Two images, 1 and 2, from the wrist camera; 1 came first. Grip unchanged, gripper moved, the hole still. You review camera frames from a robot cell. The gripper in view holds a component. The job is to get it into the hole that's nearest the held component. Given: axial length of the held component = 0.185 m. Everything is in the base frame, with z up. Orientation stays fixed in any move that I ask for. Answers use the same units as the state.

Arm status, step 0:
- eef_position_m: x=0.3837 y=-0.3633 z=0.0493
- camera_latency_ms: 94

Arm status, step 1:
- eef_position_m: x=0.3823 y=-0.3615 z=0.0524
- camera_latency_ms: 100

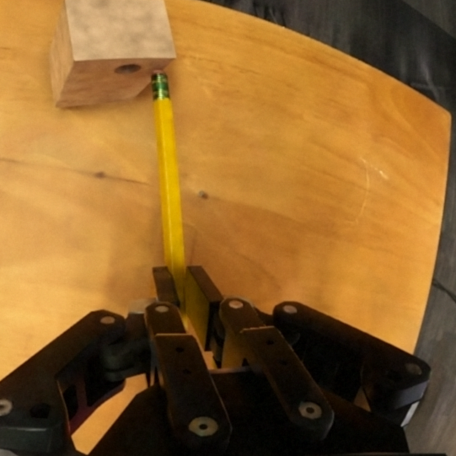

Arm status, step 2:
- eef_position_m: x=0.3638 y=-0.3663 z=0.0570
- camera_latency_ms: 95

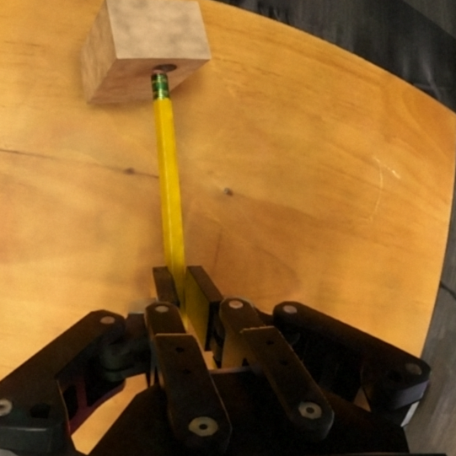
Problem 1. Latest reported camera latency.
95 ms

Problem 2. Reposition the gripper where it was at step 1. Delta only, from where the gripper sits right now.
x=0.0185 y=0.0048 z=-0.0046
